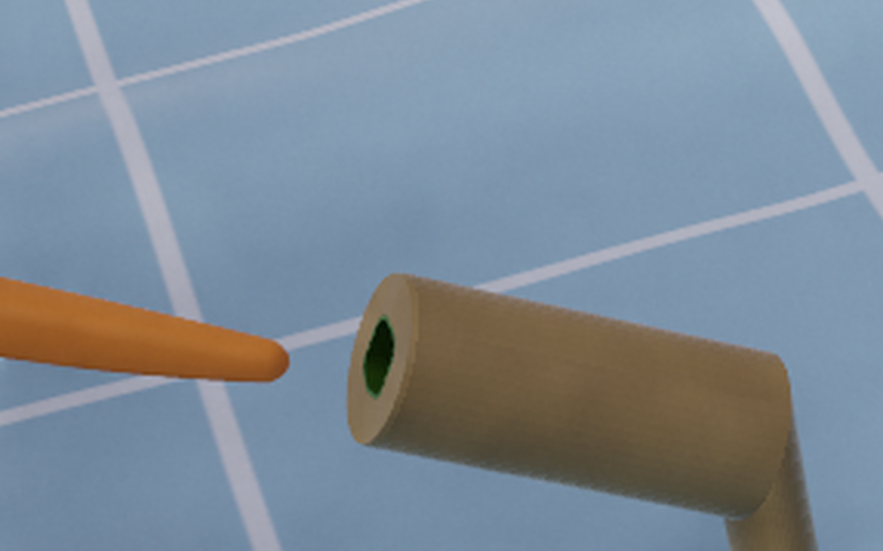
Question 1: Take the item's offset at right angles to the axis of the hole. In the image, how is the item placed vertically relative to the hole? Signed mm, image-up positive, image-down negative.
-2 mm
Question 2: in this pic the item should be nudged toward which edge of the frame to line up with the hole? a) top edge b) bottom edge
a
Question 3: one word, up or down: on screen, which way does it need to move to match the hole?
up
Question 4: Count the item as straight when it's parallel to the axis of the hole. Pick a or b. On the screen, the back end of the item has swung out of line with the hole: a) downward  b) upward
a
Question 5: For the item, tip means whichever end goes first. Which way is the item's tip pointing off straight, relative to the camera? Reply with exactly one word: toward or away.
toward
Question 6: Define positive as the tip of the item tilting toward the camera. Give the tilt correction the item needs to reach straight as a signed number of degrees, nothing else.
-12
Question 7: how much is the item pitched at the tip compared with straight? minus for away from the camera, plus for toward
+12°
